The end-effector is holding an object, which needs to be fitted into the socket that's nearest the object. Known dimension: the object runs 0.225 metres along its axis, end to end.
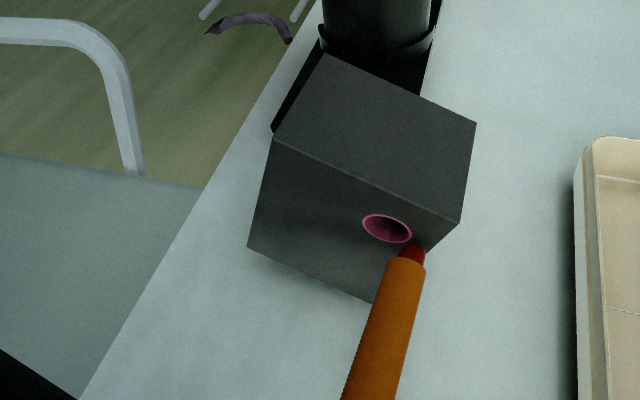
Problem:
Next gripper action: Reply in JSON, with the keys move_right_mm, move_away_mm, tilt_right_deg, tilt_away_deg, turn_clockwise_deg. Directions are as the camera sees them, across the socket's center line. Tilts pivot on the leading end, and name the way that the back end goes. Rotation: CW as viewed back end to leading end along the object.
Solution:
{"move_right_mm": -8.3, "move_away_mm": -3.5, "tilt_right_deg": 3, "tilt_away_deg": 8, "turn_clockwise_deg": 0}
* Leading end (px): (414, 247)
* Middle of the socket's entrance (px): (386, 229)
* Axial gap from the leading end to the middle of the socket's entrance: 1.1 mm
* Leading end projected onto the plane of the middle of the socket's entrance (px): (414, 244)
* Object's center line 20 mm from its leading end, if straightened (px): (397, 314)
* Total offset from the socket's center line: 9.1 mm
